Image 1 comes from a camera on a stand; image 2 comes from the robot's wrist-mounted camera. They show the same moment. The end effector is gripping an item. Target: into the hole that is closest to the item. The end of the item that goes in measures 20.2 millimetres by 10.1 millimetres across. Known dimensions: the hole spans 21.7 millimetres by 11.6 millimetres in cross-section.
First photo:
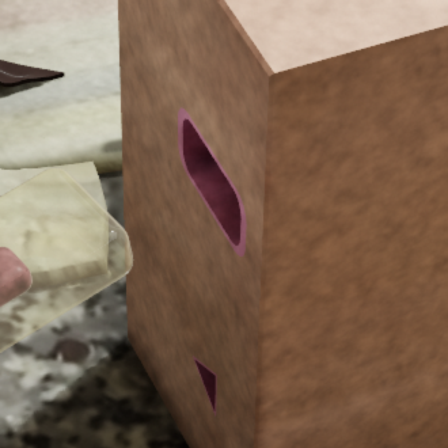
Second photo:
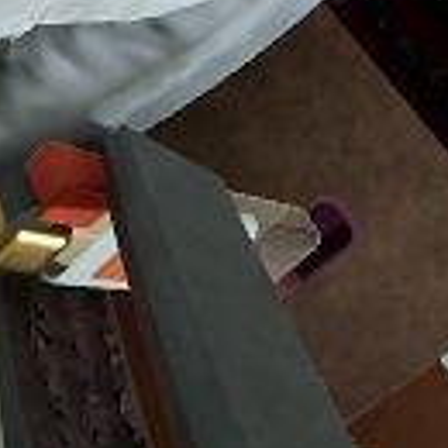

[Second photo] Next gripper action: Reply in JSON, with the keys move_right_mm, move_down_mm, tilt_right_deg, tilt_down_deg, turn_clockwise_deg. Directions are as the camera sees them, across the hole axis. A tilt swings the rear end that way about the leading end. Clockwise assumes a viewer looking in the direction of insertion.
{"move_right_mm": 0.1, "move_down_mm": -2.7, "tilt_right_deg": 14, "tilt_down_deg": 0, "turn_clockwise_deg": 0}

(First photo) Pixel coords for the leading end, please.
(100, 213)

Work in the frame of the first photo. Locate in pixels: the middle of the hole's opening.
(211, 182)

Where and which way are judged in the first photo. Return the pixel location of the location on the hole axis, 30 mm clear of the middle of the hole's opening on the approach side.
(24, 237)

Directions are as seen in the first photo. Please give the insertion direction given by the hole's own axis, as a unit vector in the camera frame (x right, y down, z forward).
[0.86, -0.30, 0.41]

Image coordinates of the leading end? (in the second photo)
(280, 252)

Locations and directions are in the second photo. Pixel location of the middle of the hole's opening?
(304, 246)

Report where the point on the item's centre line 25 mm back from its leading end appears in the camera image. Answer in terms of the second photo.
(208, 243)

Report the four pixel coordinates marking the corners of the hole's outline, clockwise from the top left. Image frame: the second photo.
(251, 253), (328, 196), (358, 237), (280, 295)

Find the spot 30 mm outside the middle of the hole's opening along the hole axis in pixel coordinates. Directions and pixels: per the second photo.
(264, 234)

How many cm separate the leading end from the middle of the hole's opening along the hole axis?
1.86 cm

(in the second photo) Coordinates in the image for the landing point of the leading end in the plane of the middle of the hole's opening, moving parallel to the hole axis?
(303, 258)

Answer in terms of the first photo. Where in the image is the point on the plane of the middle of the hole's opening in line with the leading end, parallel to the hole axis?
(215, 179)

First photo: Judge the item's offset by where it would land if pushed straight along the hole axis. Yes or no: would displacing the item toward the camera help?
No

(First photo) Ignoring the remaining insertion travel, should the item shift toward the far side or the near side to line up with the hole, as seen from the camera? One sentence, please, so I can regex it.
It should shift toward the far side.
